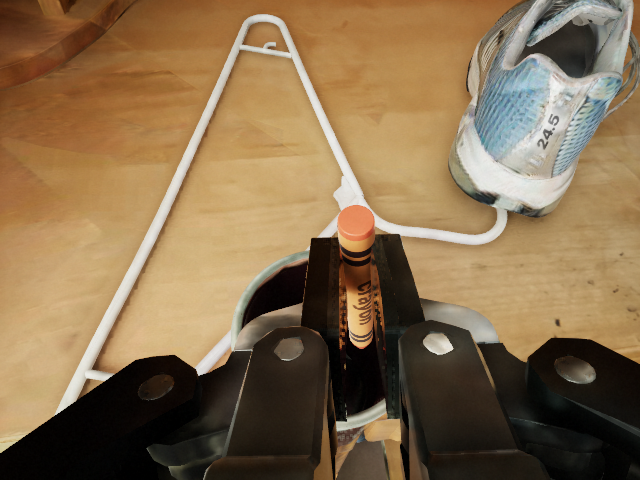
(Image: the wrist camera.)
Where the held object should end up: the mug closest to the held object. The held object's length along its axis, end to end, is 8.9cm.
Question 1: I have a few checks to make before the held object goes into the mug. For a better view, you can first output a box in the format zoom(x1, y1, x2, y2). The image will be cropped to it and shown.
zoom(200, 90, 590, 480)
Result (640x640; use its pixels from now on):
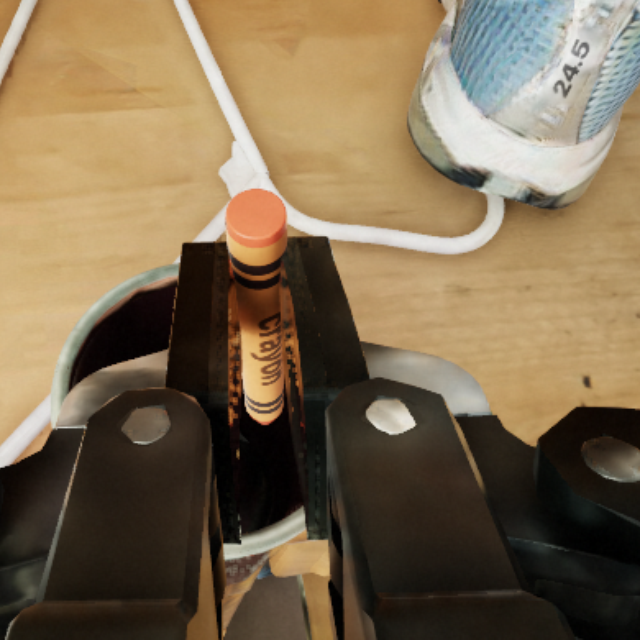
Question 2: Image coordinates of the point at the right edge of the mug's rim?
(351, 432)
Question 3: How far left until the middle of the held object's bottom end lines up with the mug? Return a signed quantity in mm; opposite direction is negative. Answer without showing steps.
13.9
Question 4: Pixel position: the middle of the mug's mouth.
(210, 389)
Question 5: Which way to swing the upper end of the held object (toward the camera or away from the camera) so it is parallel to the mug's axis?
Away
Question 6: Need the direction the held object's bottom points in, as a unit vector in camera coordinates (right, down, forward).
[0.09, 0.49, 0.87]
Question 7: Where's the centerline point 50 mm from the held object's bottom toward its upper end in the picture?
(261, 332)
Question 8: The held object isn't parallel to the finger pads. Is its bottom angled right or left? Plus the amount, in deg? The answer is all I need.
0.0 deg
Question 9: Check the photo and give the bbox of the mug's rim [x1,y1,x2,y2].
[65, 271, 351, 537]
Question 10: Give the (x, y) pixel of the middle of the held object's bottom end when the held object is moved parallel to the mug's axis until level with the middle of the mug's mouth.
(264, 420)
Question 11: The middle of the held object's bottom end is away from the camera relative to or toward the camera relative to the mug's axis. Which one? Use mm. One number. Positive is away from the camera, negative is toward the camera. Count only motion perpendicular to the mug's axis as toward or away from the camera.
-3.4
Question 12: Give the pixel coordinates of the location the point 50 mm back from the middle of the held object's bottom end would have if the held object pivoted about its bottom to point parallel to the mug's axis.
(305, 308)
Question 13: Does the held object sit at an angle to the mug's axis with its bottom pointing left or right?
Right
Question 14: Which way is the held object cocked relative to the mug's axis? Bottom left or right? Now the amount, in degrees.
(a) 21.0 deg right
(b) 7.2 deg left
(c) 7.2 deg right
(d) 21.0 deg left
c
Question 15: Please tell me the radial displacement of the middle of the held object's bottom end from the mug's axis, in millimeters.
14.3 mm
